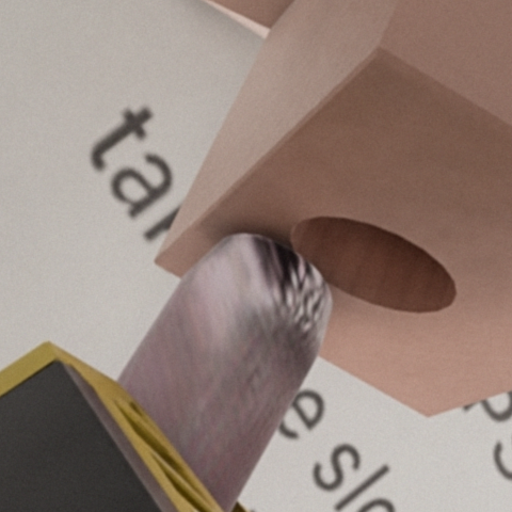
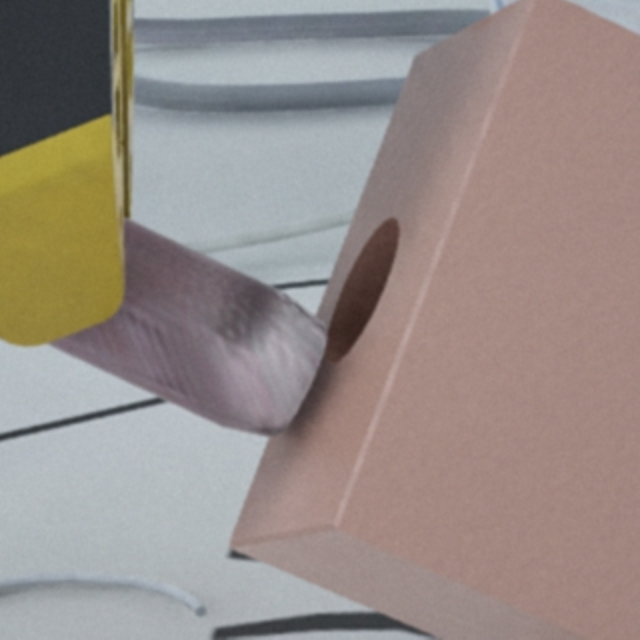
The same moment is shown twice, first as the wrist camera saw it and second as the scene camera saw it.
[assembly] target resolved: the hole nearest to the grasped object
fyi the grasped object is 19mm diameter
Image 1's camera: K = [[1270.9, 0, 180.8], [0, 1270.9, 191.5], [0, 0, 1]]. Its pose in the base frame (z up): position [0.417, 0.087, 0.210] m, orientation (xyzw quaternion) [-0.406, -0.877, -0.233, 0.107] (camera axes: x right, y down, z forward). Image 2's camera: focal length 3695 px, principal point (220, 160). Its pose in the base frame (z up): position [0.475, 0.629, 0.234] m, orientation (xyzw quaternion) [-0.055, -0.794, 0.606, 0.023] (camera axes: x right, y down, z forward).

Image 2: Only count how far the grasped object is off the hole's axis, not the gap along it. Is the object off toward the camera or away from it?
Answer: away
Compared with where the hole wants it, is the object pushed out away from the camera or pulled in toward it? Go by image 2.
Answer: Pushed out
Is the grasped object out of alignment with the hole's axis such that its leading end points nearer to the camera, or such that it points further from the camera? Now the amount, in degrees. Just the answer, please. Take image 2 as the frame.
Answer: 7° nearer
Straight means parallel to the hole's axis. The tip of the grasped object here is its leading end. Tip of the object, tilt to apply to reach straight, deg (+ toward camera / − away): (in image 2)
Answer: -7°
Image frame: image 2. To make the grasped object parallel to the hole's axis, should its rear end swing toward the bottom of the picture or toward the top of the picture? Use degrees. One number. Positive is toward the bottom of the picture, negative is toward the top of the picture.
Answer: 1
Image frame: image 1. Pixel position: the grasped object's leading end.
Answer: (280, 266)
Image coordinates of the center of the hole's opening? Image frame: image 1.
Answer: (371, 266)
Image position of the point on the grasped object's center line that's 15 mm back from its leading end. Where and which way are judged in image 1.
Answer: (223, 360)
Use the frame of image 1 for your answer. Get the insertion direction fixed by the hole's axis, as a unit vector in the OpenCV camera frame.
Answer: [0.41, -0.81, 0.42]
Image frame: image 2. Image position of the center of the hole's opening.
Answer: (362, 290)
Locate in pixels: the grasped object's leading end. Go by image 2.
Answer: (310, 386)
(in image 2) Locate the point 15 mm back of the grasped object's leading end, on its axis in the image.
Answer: (206, 337)
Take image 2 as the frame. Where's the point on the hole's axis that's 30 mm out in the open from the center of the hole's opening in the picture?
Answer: (152, 196)
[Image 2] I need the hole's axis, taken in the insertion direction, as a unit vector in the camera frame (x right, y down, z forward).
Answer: [0.89, 0.40, 0.19]
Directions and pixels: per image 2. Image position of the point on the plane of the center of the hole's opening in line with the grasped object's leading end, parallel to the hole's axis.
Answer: (311, 386)
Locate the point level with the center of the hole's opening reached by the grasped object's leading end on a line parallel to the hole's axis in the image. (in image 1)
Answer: (280, 265)
